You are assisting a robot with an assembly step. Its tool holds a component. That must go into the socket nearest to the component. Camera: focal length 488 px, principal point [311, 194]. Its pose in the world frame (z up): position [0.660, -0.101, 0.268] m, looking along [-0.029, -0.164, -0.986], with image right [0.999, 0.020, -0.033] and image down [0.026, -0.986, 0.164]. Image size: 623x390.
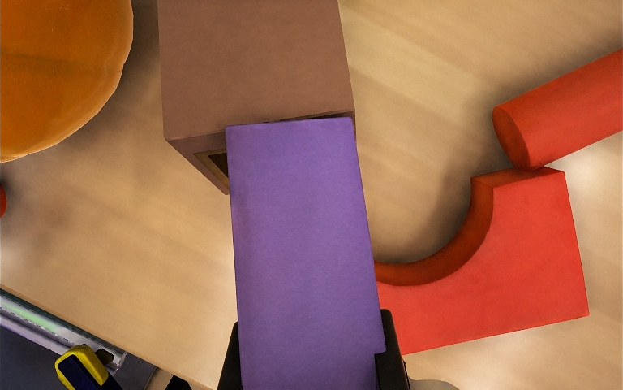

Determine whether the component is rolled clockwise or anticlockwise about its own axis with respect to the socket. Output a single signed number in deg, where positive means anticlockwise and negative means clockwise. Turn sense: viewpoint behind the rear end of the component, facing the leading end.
-11
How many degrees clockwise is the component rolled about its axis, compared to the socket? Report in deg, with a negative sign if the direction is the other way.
11
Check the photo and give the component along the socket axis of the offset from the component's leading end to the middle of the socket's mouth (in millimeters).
3
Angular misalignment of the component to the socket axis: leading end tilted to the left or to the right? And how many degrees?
0 degrees
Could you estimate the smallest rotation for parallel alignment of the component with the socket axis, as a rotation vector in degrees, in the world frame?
[1, 0, 0]
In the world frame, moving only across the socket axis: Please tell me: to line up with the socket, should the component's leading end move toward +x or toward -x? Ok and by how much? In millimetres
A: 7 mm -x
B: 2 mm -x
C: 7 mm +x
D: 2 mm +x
A
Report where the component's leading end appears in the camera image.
[287, 145]
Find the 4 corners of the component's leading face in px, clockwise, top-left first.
[224, 124], [352, 115], [335, 161], [233, 170]
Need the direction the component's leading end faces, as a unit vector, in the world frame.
[-0.15, 0.89, -0.43]
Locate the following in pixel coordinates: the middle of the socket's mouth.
[272, 165]
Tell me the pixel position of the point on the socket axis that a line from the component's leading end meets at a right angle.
[273, 172]
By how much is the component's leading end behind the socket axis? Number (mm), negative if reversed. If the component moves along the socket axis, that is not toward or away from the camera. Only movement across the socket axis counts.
-25
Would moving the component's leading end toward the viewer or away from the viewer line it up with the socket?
away
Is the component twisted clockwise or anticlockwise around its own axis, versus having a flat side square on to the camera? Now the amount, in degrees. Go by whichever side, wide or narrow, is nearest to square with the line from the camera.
4 degrees clockwise
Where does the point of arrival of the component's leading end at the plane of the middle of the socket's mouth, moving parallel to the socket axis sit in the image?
[286, 137]
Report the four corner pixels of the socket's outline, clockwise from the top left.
[206, 155], [317, 138], [326, 173], [236, 186]
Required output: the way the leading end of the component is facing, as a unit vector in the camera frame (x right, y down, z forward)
[-0.12, -0.95, 0.28]
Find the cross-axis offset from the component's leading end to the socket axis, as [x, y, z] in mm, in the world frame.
[-6.8, -11.3, -21.9]
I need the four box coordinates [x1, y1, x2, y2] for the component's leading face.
[224, 115, 352, 170]
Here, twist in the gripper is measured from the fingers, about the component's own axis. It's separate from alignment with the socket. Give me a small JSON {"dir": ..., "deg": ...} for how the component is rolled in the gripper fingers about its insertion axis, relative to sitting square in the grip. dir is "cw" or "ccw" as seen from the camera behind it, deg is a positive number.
{"dir": "cw", "deg": 9}
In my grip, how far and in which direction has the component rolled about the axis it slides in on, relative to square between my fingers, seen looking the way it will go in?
9° clockwise
